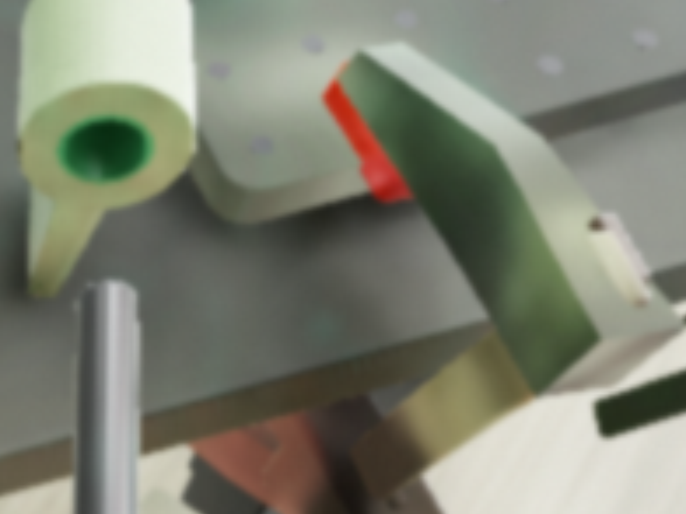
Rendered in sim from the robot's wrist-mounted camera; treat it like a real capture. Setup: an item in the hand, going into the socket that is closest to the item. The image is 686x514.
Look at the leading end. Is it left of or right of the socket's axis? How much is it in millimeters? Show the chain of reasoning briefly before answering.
Leading end at (106, 294), socket at (105, 150)
Gap along the axis ≈ 35.6 mm
Pushed straight in, it lands at (106, 149)
Its miss has a component of 0.9 px right
Scale that way ≈ 5.07 px/mm
Offset = 0.9 / 5.07 = 0.2 mm
So: 0.2 mm right
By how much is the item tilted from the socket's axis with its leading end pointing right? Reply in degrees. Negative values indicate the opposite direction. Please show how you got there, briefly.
Leading end at (106, 294)
30 mm back along its center line: (106, 432)
If it were straight, that would be at (106, 433)
The difference has a component of 0.4 px left
At about 5.74 px/mm, that's 0.4 / 5.74 = 0.1 mm
Its rear end leans asin(0.1 / 30) = 0° that way
So: 0
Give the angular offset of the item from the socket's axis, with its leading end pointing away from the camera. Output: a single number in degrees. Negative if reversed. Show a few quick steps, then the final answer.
If it were straight, the item would be seen about 54° from end-on
It's seen about 53° from end-on
Its rear end leans 54 - 53 = 1° towards the camera, so its leading end points away from the camera
So: +1
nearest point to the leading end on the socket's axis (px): (105, 295)
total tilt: 1 degree
